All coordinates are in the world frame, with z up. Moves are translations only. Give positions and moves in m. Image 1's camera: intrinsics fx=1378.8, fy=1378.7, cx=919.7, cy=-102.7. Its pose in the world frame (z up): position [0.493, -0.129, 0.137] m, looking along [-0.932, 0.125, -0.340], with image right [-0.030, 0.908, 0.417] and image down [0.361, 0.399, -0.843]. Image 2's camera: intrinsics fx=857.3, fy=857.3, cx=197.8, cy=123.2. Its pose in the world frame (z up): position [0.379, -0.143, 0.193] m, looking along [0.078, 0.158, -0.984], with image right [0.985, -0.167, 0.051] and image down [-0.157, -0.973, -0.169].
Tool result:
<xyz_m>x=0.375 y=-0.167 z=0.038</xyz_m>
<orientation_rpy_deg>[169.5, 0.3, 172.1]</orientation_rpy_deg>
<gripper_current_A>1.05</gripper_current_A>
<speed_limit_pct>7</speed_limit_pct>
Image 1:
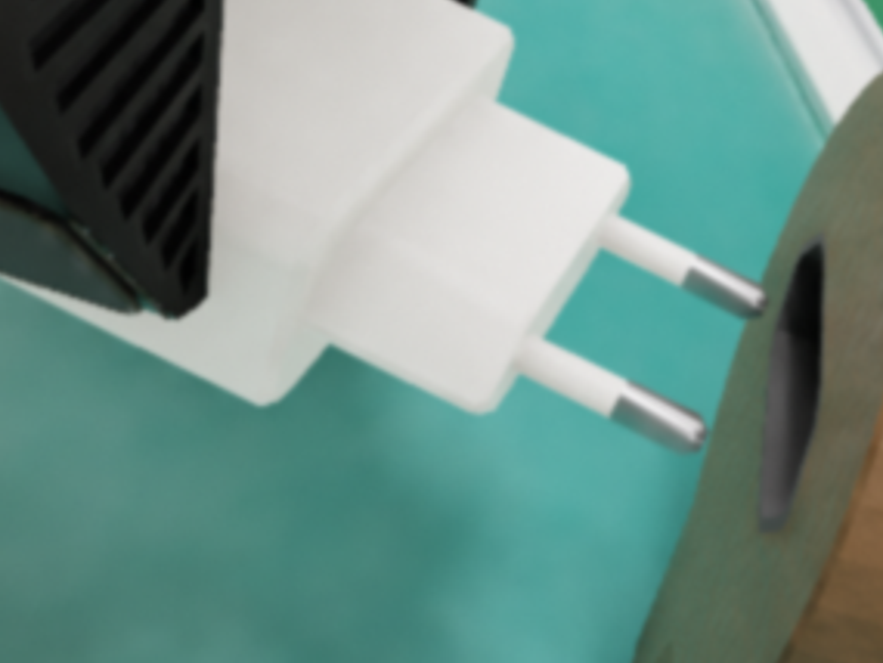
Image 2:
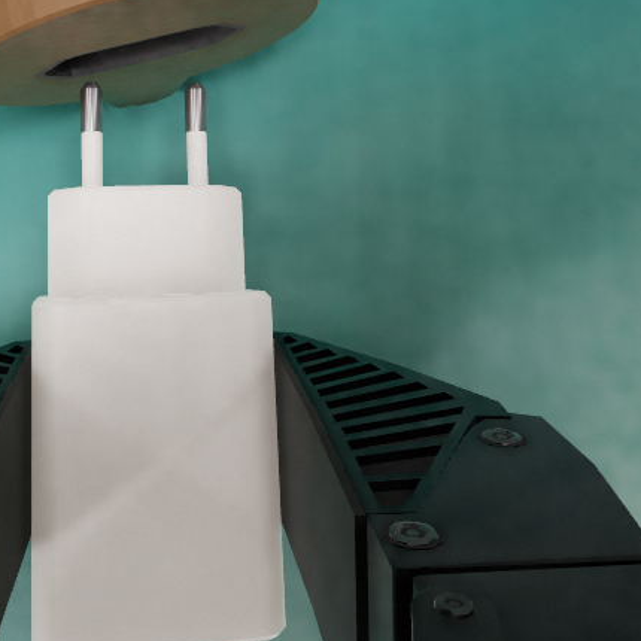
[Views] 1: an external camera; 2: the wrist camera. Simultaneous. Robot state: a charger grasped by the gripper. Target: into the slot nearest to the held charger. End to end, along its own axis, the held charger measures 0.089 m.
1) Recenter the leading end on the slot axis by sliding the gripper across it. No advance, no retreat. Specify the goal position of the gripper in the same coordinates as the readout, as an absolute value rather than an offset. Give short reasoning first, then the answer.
Now at x=0.375 y=-0.167 z=0.038
Move by x=0.001 y=0.000 z=0.003
x: 0.375 + 0.001 = 0.376
y: -0.167 + 0.000 = -0.167
z: 0.038 + 0.003 = 0.041
=> x=0.376 y=-0.167 z=0.041
